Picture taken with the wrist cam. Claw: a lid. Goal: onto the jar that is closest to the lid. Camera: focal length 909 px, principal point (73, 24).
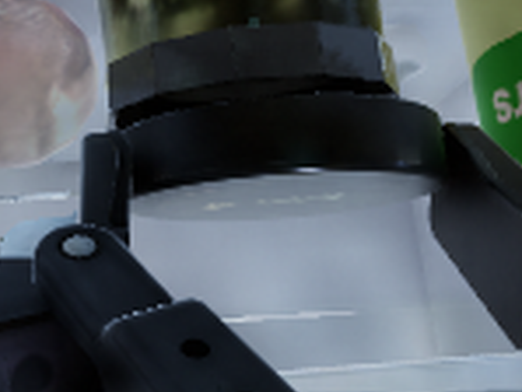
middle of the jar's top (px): (248, 113)
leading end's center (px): (269, 135)
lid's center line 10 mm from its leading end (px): (275, 189)
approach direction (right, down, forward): [-0.06, -0.95, 0.31]
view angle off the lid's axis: 78 degrees
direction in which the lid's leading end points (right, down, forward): [-0.04, -0.94, 0.33]
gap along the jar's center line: 3.6 mm
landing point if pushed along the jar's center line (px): (266, 115)

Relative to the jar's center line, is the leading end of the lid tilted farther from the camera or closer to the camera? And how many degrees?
1 degree farther

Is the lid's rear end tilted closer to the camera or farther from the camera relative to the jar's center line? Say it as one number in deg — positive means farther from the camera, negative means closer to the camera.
-1

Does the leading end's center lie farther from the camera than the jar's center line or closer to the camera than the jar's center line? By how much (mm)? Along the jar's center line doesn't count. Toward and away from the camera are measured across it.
Can't tell exactly from this view: probably between 2.0 mm farther and 15.0 mm farther. A closer look or another angle would help.

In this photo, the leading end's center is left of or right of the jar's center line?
right

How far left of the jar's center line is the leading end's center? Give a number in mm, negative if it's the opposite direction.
-3.1
